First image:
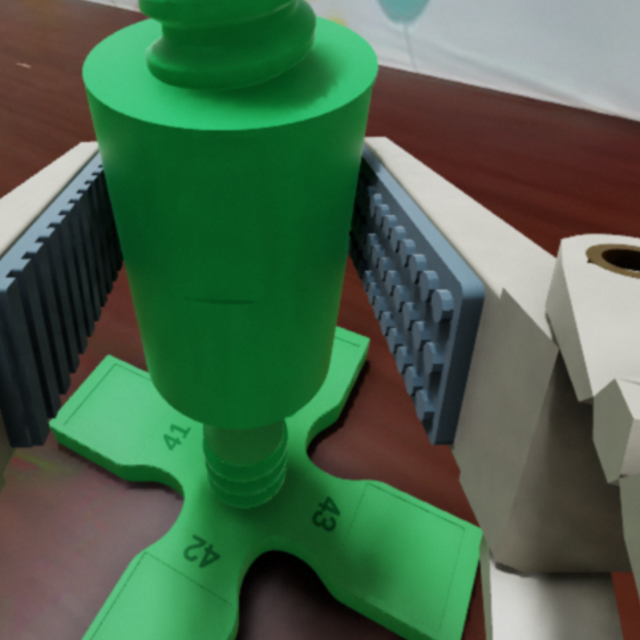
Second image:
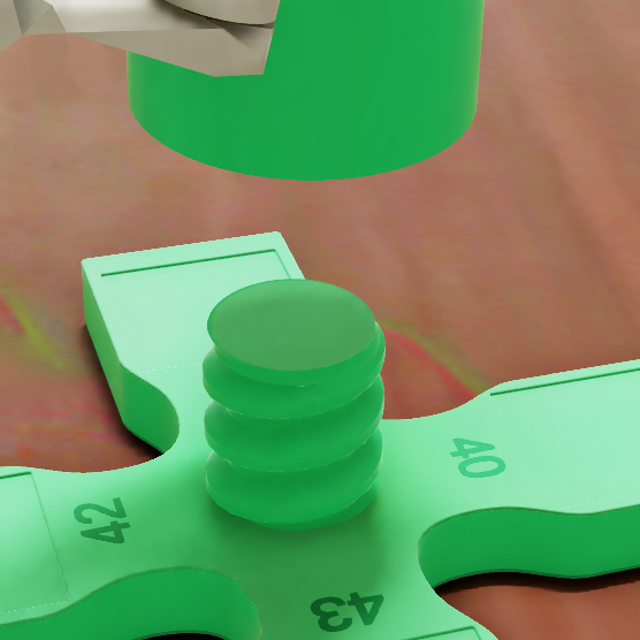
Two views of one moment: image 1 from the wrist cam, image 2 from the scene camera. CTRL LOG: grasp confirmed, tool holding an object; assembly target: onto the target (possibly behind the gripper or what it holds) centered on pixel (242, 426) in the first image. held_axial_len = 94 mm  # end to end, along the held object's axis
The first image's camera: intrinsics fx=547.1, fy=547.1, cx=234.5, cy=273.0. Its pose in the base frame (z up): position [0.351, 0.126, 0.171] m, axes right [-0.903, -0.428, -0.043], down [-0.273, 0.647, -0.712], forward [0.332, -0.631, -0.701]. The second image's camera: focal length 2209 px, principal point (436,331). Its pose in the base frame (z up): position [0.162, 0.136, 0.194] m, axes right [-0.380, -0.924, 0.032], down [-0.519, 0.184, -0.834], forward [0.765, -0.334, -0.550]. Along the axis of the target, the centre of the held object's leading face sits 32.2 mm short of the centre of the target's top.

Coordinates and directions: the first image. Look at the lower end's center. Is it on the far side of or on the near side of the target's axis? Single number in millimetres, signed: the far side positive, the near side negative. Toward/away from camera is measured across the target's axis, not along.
1.9

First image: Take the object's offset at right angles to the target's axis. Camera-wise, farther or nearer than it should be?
Farther
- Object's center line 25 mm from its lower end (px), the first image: (236,267)
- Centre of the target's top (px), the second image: (292,322)

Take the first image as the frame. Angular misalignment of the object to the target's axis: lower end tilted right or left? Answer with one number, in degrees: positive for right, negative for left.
-1.2

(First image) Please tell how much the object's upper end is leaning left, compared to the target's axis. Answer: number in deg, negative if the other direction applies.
-1.2

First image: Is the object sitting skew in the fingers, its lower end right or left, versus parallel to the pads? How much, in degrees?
0.2° right
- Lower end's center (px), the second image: (303,93)
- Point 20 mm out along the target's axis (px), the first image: (240,384)
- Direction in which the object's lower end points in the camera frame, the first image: [0.02, 0.72, 0.69]
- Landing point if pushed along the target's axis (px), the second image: (303,316)
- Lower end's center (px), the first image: (238,346)
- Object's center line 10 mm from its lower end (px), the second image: (305,18)
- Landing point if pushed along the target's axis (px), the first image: (242,420)
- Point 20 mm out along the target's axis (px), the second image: (292,186)

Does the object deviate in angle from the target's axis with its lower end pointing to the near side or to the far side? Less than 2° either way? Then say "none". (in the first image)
none

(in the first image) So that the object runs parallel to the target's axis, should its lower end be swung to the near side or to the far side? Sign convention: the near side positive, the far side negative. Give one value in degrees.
-0.5
